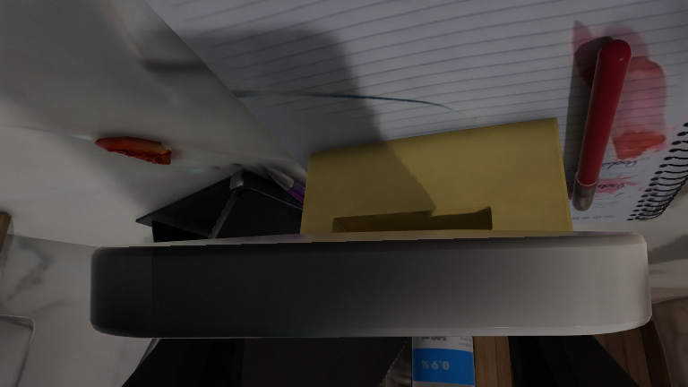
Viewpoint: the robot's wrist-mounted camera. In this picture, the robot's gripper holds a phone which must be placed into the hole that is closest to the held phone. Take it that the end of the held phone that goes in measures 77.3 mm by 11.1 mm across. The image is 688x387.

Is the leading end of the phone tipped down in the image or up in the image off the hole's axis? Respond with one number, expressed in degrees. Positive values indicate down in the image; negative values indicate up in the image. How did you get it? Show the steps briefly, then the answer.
Leading end at (374, 243)
50 mm back along its center line: (371, 248)
If it were straight, that would be at (331, 201)
The difference has a component of 47.9 px down in the image
At about 2.64 px/mm, that's 47.9 / 2.64 = 18.1 mm
Its rear end leans asin(18.1 / 50) = 21° that way, so its leading end points up in the image
Answer: -21
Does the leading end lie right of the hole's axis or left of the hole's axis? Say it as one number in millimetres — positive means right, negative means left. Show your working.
Leading end at (374, 243), hole at (406, 223)
Gap along the axis ≈ 11.4 mm
Pushed straight in, it lands at (382, 251)
Its miss has a component of 26.0 px left
Scale that way ≈ 2.04 px/mm
Offset = 26.0 / 2.04 = 12.7 mm
Answer: -12.7
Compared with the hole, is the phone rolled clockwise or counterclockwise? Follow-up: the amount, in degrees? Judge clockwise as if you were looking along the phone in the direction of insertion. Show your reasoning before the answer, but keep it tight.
Across its leading end, its midline runs from (309, 245) to (441, 242)
Matched to the hole, that would run from (309, 244) to (441, 243)
So it's rolled about 1° counterclockwise
Answer: 1° counterclockwise
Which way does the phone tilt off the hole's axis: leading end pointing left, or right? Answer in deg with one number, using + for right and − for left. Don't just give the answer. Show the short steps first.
Leading end at (374, 243)
50 mm back along its center line: (371, 248)
If it were straight, that would be at (331, 201)
The difference has a component of 35.4 px right
At about 2.68 px/mm, that's 35.4 / 2.68 = 13.2 mm
Its rear end leans asin(13.2 / 50) = 15° that way, so its leading end points left
Answer: -15
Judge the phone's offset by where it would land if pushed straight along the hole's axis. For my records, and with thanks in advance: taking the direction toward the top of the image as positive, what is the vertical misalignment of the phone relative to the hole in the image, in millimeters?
-12.3 mm
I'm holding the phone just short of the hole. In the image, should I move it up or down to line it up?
up
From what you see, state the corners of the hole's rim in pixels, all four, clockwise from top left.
(333, 217), (491, 205), (492, 230), (331, 239)
